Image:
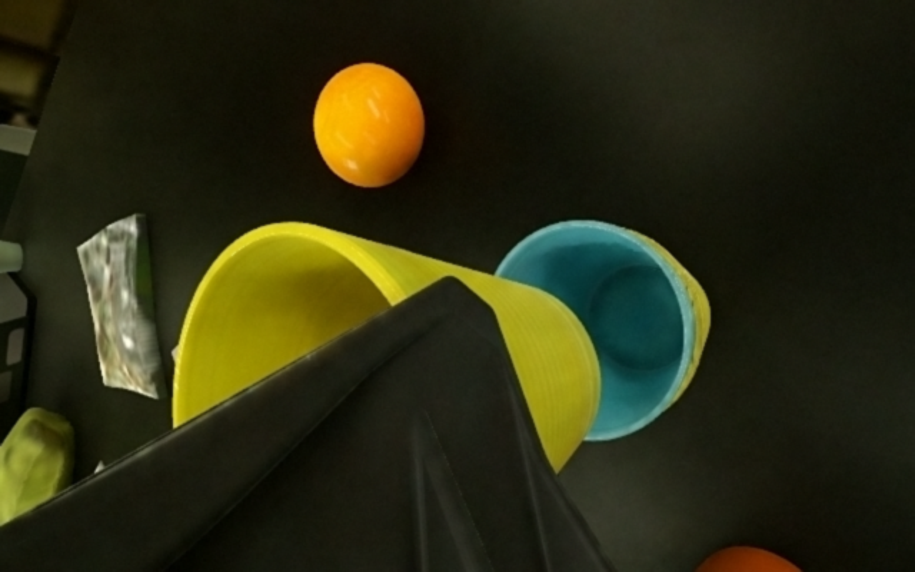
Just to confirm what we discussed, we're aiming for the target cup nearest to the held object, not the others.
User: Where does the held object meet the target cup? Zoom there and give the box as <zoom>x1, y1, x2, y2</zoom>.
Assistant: <zoom>350, 102, 820, 572</zoom>
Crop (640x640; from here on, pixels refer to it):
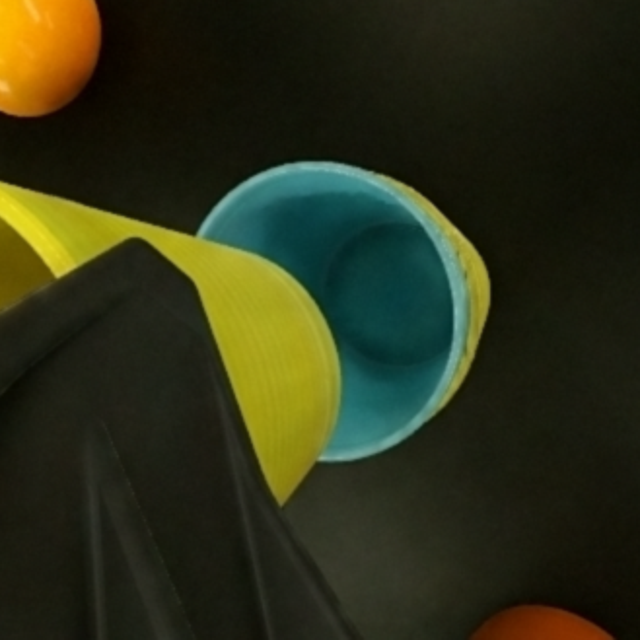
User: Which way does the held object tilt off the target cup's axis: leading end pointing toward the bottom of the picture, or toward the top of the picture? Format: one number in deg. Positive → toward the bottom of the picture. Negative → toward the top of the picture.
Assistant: -0.4
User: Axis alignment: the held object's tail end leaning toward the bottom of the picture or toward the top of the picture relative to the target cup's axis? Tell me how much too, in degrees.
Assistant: Down, 0.4°
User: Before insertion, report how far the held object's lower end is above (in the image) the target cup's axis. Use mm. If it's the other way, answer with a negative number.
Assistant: -9
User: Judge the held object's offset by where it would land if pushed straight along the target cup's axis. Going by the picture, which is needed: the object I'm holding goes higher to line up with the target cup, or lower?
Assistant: higher
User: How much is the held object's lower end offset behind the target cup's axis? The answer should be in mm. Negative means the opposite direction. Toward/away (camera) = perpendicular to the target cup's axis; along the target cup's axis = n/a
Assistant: 7
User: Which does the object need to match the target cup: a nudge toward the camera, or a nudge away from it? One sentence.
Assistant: It needs a nudge toward the camera.
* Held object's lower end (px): (224, 370)
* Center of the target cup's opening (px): (304, 311)
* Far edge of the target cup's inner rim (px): (189, 340)
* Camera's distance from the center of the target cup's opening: 18.7 cm
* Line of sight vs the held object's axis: 31.1°
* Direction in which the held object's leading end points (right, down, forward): [0.59, -0.01, 0.81]
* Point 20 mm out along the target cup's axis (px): (270, 317)
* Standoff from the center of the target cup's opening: 35 mm
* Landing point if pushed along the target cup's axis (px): (289, 350)
